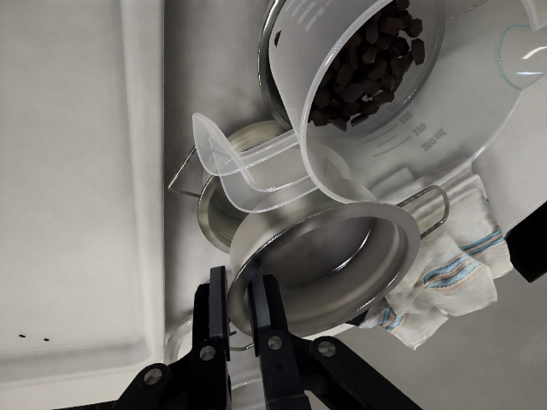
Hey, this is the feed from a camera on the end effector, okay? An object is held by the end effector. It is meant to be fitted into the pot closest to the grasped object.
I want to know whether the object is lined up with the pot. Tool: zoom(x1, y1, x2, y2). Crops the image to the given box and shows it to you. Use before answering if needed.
zoom(150, 100, 430, 380)
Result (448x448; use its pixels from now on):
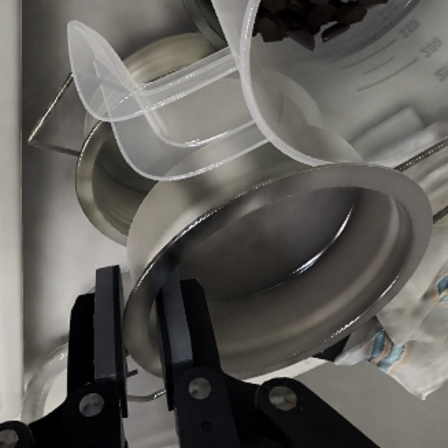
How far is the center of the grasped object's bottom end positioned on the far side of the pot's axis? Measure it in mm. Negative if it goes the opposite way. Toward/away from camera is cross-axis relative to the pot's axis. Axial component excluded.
-2.1
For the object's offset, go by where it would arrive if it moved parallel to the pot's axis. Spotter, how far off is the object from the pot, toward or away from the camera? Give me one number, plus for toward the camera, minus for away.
+2.1 mm
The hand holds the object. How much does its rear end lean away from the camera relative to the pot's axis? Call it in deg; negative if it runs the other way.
-1
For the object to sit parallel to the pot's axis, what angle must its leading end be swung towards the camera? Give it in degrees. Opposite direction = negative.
1
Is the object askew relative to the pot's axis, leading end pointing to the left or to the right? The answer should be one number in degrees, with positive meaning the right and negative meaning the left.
-5
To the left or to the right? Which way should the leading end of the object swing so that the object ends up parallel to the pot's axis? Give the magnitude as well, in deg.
right, 5°
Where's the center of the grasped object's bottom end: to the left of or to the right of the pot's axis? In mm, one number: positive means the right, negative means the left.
8.0
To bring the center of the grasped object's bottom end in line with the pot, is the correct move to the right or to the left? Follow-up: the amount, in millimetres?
left, 8.0 mm
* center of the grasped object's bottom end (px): (248, 223)
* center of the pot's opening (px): (205, 175)
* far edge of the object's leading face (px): (270, 284)
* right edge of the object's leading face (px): (359, 172)
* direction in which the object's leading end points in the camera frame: [-0.31, -0.63, 0.72]
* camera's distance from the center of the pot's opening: 19.7 cm
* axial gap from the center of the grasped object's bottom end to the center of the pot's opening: 30.5 mm
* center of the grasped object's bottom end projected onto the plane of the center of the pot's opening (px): (223, 164)
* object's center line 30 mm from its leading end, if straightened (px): (278, 297)
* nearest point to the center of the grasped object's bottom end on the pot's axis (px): (227, 234)
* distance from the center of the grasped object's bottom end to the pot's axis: 8.2 mm
